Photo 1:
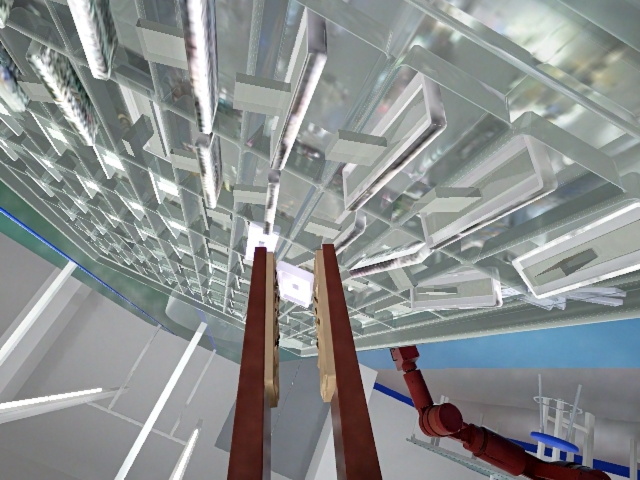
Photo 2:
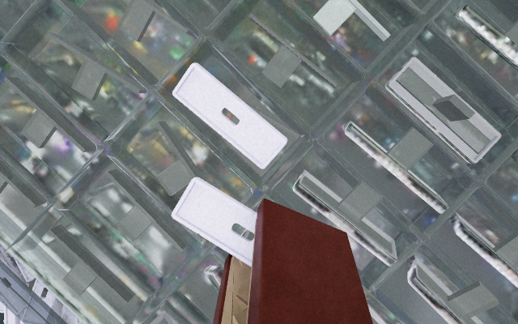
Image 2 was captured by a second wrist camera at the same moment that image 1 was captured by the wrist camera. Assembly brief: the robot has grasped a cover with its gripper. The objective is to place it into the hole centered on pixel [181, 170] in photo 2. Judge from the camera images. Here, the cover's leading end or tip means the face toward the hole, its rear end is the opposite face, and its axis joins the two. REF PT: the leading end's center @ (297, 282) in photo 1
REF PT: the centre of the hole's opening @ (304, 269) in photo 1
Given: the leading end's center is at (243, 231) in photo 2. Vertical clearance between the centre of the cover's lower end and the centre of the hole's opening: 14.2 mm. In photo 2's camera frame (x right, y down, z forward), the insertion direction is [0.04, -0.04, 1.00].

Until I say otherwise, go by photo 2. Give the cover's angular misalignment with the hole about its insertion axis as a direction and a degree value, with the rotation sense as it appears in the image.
anticlockwise 12 deg
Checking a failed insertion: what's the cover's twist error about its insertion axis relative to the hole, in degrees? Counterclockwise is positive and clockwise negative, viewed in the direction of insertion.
12°
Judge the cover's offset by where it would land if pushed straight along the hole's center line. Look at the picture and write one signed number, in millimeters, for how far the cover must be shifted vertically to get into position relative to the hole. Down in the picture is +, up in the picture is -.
-14.8 mm
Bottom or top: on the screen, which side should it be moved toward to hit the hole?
top
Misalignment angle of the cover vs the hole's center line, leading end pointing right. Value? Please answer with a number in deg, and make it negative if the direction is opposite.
1
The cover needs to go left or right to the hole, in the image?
Left
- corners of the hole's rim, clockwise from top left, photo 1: (291, 243), (340, 267), (313, 289), (275, 270)
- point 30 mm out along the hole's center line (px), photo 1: (274, 333)
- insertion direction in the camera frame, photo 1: [0.37, -0.83, 0.41]
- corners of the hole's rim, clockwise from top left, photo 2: (155, 96), (256, 192), (207, 243), (108, 148)
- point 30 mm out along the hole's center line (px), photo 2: (146, 179)
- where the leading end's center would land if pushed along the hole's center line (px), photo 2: (247, 220)
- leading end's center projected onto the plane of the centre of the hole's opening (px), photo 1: (312, 249)
